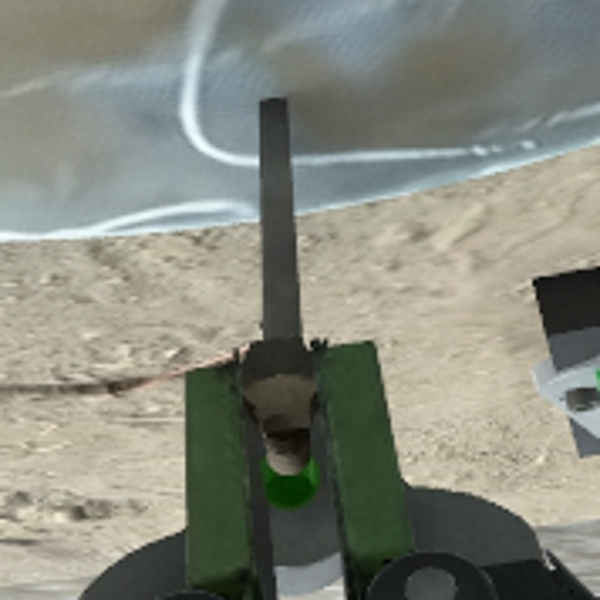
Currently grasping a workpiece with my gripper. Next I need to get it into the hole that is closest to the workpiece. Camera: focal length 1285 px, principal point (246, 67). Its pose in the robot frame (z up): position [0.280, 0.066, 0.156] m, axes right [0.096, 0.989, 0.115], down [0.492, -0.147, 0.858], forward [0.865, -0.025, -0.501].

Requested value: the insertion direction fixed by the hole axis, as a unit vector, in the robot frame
[1.00, -0.05, 0.00]
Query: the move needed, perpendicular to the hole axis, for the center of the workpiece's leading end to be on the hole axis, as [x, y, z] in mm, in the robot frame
[0.0, -0.2, -2.3]
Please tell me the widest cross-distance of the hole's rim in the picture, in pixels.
58 px
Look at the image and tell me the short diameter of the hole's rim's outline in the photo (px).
56 px
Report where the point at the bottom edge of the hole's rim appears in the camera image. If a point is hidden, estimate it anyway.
(288, 506)
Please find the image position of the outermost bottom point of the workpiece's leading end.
(289, 476)
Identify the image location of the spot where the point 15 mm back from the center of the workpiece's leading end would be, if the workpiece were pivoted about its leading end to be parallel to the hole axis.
(286, 426)
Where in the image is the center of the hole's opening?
(288, 477)
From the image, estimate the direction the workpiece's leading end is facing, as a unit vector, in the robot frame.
[0.99, -0.04, 0.14]
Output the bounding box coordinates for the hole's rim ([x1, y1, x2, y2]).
[260, 448, 316, 506]
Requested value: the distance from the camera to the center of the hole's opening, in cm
20.4 cm
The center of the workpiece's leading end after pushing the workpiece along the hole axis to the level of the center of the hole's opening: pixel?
(291, 492)
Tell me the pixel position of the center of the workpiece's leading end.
(288, 454)
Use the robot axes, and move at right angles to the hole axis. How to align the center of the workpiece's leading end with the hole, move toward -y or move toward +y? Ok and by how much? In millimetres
0 mm
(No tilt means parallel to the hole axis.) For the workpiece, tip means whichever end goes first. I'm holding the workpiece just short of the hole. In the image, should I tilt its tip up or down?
Up
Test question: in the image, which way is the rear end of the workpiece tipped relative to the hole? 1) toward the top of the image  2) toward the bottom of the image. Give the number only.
1
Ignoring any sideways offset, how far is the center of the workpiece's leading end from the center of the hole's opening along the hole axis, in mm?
Can't tell exactly from nearly end-on: probably 8 to 30 mm. A side view would help.
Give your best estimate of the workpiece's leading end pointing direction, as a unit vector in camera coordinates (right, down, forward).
[0.07, 0.62, 0.78]
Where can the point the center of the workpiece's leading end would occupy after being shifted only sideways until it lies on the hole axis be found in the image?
(285, 437)
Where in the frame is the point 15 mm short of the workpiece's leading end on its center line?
(283, 409)
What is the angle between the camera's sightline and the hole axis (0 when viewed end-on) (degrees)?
12°
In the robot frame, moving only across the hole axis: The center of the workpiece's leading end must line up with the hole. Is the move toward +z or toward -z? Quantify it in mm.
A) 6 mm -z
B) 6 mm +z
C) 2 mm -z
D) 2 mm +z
C
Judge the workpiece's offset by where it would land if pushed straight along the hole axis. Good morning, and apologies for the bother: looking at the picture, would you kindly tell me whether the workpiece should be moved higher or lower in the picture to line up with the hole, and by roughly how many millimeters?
Higher, by 2 mm
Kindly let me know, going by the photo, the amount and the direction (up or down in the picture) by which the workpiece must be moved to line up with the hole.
Up, 2 mm
